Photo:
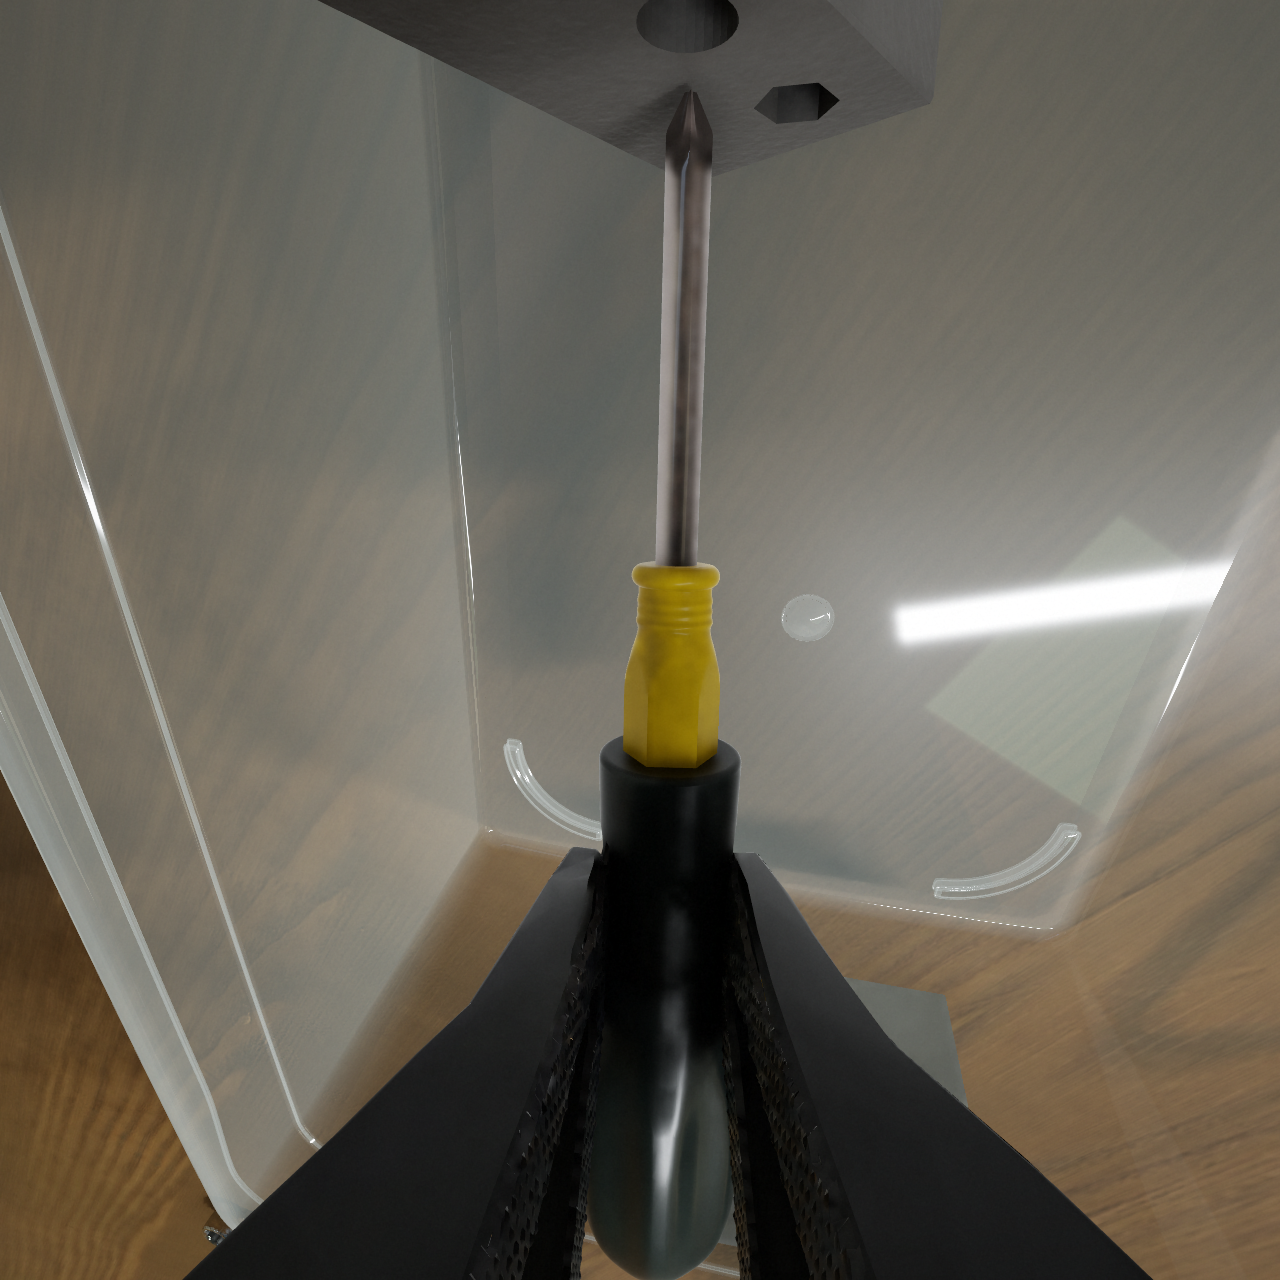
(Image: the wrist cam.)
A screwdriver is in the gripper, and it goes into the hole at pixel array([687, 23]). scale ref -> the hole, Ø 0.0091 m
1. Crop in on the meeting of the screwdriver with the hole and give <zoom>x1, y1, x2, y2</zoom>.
<zoom>490, 0, 980, 490</zoom>
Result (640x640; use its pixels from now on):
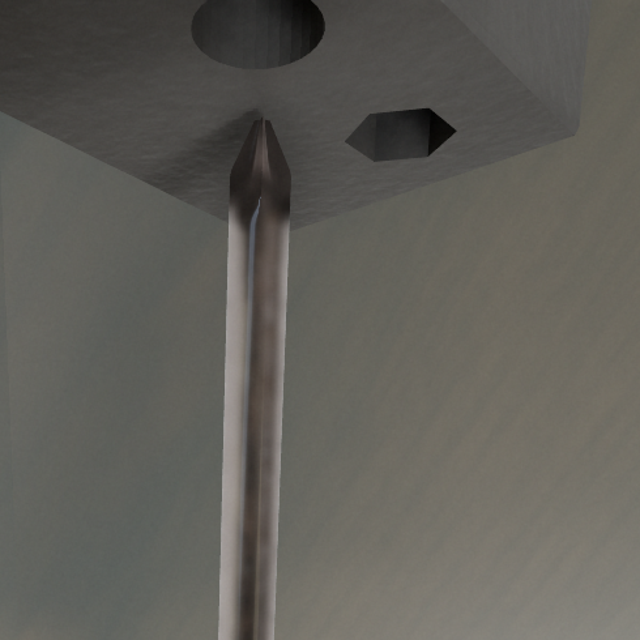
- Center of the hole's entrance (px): (257, 30)
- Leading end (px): (262, 120)
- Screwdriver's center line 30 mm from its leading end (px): (250, 523)
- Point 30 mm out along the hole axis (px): (244, 494)
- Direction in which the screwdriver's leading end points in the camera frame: [0.02, -0.98, -0.21]
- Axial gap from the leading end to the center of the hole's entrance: 1.2 mm
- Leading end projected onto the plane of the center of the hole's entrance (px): (262, 102)
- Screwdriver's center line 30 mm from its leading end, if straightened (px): (249, 524)
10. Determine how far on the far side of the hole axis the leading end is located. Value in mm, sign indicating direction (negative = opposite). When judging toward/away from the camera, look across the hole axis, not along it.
+9.0
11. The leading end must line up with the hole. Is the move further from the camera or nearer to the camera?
Nearer
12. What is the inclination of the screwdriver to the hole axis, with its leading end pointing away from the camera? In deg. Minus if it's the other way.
+1
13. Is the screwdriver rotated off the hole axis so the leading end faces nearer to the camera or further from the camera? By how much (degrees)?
Further, 1 degree
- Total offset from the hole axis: 9.0 mm
